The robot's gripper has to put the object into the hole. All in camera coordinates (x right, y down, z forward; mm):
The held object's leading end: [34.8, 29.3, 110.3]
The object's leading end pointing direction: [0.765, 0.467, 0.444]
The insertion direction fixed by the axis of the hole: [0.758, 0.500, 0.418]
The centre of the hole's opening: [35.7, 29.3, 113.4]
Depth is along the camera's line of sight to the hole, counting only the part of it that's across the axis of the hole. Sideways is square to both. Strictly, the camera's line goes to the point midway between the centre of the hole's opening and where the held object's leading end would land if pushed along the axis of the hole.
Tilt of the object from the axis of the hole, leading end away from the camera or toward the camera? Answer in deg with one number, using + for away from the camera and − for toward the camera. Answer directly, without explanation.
2
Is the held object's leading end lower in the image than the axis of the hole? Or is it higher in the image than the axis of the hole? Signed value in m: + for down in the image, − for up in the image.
0.0007
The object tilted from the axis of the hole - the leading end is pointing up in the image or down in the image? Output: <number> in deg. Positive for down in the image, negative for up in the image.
-2
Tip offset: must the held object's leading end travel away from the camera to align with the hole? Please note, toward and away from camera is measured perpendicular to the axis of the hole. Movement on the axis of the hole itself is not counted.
yes
